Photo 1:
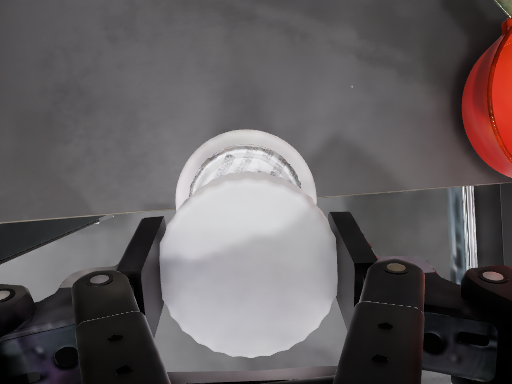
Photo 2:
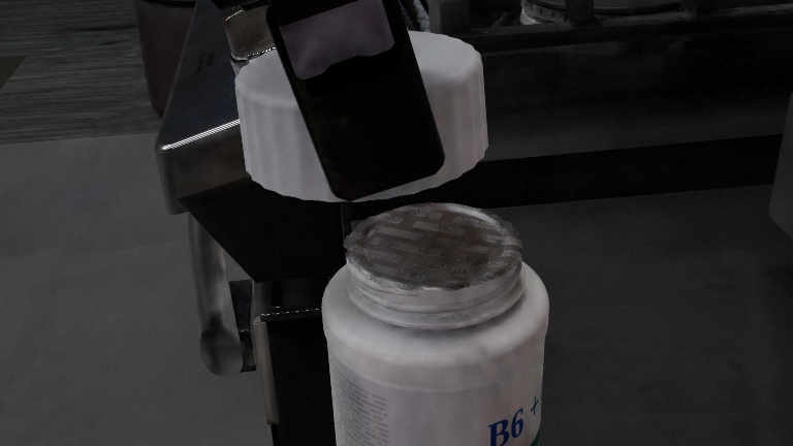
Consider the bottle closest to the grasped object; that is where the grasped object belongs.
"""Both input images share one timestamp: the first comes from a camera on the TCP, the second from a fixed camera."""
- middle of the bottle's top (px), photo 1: (246, 204)
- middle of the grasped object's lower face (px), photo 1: (249, 254)
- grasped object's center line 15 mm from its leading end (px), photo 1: (248, 266)
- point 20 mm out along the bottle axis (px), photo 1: (246, 208)
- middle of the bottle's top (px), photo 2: (432, 241)
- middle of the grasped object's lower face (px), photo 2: (366, 150)
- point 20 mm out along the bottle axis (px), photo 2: (431, 160)
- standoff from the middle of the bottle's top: 23.4 mm
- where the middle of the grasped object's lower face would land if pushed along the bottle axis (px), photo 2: (371, 246)
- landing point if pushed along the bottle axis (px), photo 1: (249, 243)

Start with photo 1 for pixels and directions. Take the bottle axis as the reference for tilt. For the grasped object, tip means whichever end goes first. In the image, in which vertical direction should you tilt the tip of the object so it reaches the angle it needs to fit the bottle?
Down

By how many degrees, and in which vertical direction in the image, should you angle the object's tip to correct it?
3° down

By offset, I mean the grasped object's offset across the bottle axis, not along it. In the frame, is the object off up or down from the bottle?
down

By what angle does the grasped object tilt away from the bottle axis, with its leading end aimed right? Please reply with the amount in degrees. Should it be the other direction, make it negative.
1

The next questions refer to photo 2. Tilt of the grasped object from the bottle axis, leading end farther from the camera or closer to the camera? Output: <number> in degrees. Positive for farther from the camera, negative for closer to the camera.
-1

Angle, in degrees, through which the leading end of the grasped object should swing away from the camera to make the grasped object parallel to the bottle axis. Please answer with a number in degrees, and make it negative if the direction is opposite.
1
